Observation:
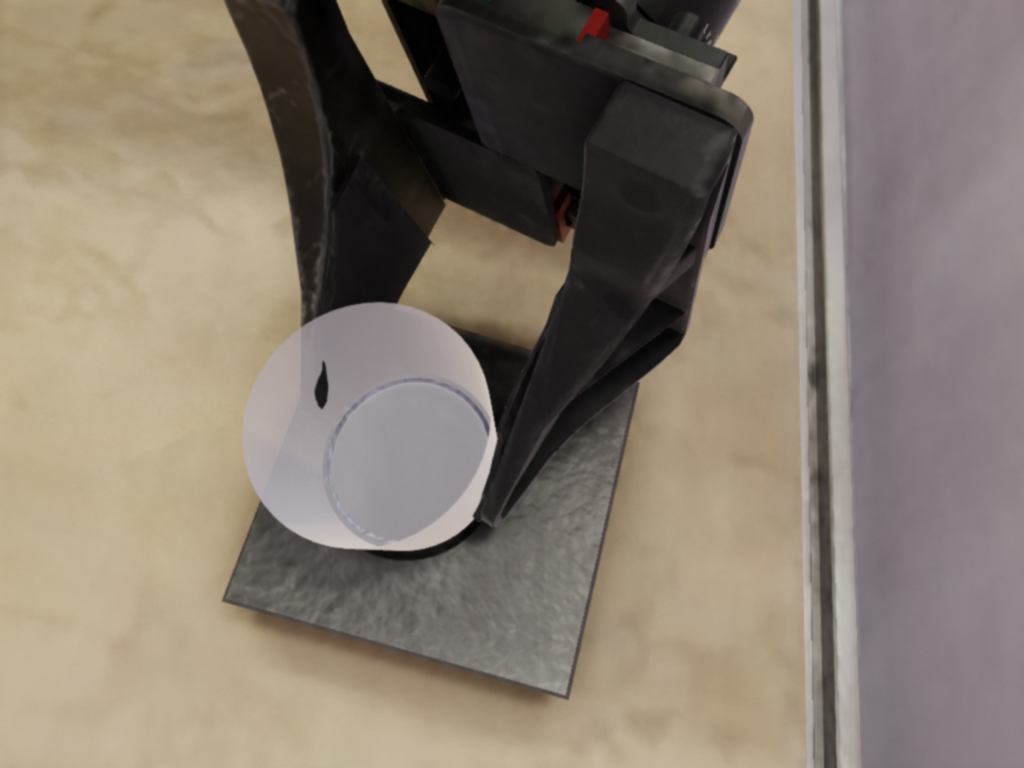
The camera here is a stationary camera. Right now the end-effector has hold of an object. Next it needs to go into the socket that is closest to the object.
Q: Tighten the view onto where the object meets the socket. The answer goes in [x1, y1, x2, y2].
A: [240, 280, 600, 640]
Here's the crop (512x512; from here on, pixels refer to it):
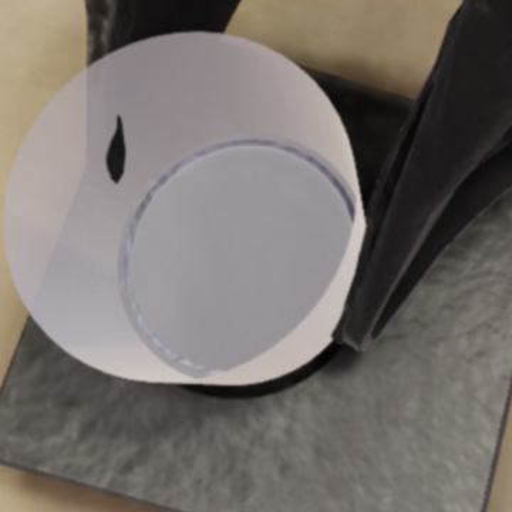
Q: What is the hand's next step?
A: Tilt the object's back end 13.5° right, pivoting on its bottom. Move the object 1 mm left. Then guide it straight in.
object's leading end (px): (243, 255)
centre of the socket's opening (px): (240, 267)
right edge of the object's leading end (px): (369, 252)
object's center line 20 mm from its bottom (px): (217, 233)
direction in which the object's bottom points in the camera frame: [0.11, 0.31, 0.94]
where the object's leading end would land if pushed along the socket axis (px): (243, 265)
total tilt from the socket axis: 13.6°
